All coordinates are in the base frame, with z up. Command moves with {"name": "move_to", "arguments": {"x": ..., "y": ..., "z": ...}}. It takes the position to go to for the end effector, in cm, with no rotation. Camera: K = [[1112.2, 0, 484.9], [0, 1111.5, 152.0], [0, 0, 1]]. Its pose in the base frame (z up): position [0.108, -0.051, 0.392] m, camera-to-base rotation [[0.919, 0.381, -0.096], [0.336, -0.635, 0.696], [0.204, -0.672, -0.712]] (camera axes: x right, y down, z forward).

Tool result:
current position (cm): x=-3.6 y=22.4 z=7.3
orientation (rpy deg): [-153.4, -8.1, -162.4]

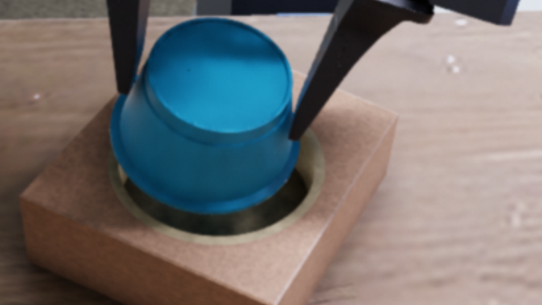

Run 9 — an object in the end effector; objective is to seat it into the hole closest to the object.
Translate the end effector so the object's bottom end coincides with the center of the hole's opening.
{"name": "move_to", "arguments": {"x": -2.8, "y": 22.0, "z": 6.5}}
